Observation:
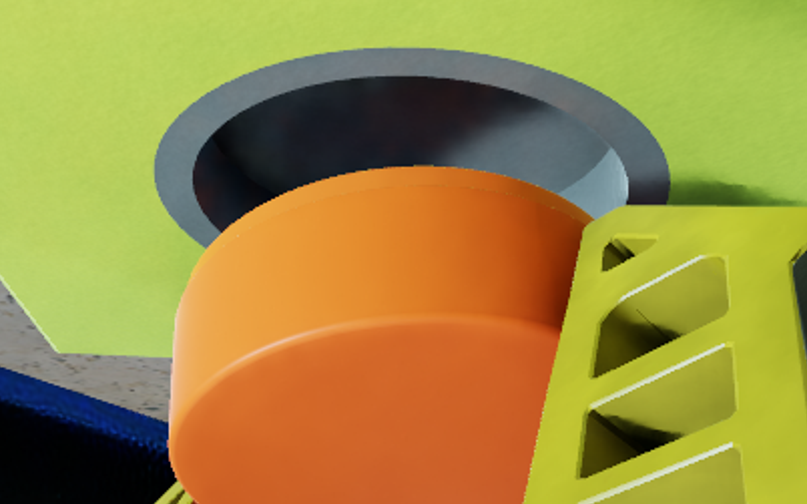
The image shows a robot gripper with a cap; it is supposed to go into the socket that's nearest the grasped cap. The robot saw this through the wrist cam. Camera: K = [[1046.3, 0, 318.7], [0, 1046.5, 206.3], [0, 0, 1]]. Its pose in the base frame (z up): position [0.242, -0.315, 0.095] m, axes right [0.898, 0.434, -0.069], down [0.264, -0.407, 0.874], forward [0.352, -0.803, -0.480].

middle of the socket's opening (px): (405, 202)
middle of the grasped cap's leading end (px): (404, 316)
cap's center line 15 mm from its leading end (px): (414, 434)
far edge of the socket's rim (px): (403, 291)
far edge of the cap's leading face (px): (404, 427)
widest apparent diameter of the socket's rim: 434 px
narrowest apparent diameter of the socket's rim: 215 px
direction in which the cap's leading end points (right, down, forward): [-0.01, -0.75, 0.66]
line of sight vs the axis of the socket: 61°
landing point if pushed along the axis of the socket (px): (408, 197)
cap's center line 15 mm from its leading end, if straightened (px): (400, 447)
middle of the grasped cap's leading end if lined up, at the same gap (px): (401, 321)

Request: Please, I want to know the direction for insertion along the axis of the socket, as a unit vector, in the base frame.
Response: [0.00, 0.00, -1.00]

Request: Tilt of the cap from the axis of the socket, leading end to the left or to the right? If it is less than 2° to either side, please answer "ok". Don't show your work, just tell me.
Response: left

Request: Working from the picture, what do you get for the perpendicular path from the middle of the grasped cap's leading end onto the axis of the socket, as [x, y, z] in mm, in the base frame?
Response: [0.4, -1.4, 0.0]

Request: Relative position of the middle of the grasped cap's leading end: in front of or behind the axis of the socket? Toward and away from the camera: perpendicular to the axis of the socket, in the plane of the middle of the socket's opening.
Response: in front

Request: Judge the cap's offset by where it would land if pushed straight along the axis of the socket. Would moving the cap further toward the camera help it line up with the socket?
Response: No

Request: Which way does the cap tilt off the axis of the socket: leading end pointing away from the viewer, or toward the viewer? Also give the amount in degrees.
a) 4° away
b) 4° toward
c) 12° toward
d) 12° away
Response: d

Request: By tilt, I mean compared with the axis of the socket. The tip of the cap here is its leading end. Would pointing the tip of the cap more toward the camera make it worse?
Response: No

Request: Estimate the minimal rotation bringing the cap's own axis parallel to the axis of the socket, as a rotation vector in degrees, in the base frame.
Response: [13, 2, 0]
